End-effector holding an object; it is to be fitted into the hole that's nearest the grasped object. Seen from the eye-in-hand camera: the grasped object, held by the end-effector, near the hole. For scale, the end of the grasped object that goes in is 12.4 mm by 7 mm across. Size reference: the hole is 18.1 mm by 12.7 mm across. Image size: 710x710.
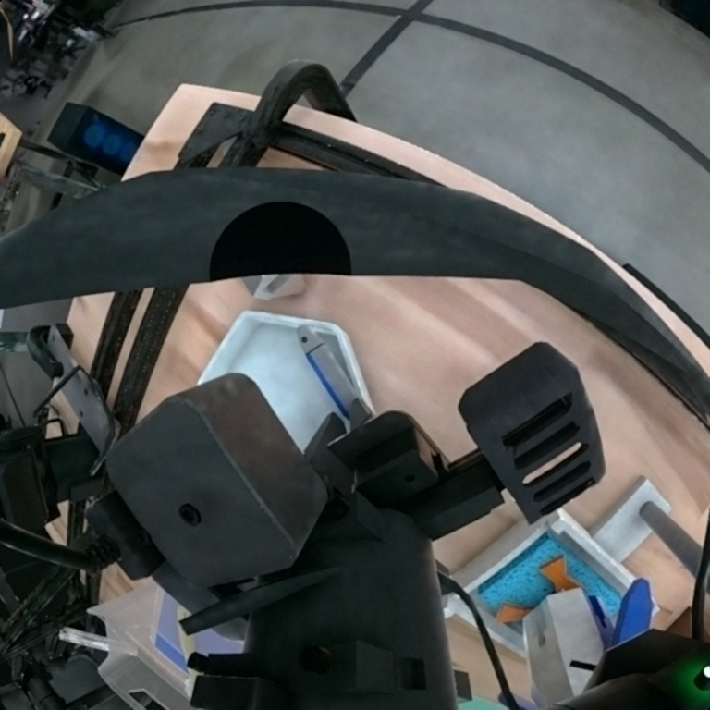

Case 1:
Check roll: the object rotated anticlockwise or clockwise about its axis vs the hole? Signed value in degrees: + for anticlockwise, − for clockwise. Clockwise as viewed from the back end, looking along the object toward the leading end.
-2

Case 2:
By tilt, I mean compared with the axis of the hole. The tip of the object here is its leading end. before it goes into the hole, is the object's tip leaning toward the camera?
yes

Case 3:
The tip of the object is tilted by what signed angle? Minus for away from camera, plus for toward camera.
+7°

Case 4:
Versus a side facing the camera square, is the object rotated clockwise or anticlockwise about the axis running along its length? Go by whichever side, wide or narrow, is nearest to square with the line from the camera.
anticlockwise

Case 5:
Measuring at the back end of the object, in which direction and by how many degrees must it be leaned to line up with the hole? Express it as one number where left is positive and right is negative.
-3°

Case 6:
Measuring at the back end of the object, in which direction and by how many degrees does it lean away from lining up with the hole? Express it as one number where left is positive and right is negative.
+3°

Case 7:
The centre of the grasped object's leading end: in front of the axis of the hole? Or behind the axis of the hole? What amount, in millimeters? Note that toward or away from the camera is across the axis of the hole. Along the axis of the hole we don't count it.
behind, 4.9 mm

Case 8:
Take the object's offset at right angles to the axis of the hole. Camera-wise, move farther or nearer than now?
Nearer

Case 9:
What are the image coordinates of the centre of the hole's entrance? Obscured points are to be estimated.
(278, 282)

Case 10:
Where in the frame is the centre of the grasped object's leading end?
(300, 326)

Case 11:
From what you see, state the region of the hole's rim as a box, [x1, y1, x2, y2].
[261, 269, 294, 294]

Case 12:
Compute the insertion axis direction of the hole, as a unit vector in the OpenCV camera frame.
[-0.58, -0.80, 0.15]

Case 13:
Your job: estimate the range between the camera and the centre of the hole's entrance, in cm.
20.0 cm

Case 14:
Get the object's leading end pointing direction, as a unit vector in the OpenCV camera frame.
[-0.54, -0.84, 0.04]

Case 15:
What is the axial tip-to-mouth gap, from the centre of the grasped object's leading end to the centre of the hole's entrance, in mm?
28.1 mm

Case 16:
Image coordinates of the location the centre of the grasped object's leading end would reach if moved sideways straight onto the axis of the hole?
(304, 320)

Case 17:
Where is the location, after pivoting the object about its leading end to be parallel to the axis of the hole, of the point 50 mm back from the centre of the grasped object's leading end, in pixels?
(352, 399)

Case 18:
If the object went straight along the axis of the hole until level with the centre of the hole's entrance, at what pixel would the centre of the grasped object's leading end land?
(274, 289)

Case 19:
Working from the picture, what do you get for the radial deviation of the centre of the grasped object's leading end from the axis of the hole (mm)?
6.2 mm
